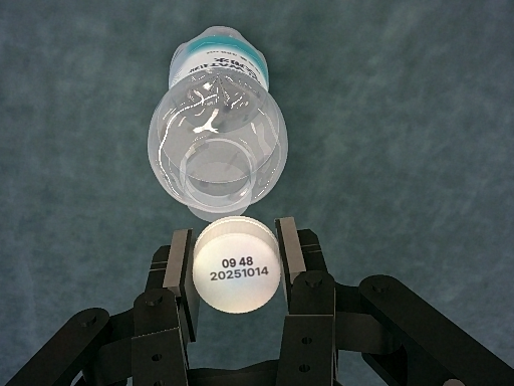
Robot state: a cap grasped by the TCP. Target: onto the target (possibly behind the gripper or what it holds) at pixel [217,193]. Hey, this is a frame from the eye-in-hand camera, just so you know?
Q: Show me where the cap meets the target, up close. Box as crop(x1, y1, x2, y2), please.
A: crop(120, 110, 340, 330)
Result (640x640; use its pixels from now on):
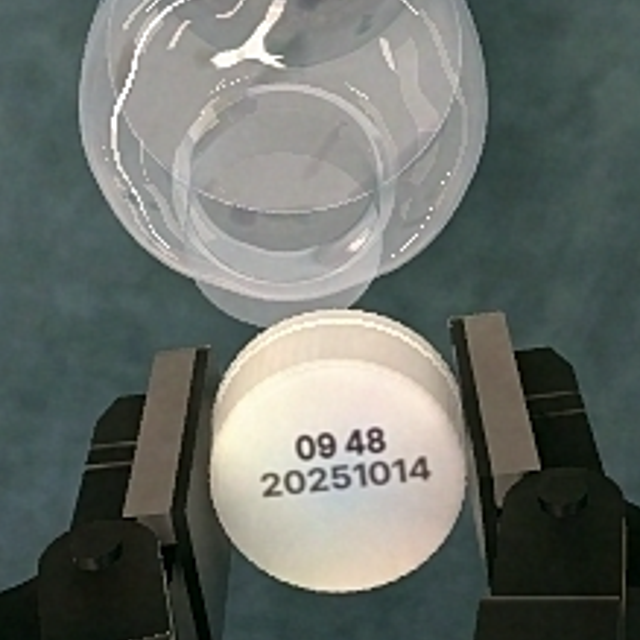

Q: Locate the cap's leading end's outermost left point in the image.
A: (212, 428)

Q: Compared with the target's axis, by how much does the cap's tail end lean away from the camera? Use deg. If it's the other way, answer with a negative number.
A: -9.5

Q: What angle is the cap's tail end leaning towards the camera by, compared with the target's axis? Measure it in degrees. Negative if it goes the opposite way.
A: 9.5

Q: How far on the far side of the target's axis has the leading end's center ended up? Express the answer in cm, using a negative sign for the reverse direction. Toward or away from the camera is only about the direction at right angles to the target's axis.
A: 1.6

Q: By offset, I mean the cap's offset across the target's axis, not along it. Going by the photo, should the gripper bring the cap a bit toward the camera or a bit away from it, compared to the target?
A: A bit toward the camera, 16 mm.

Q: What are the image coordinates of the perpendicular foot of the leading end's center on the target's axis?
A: (282, 313)

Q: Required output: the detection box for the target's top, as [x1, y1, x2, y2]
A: [183, 152, 382, 328]

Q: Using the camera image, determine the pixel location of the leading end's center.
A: (339, 427)

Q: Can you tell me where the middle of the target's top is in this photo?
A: (283, 243)
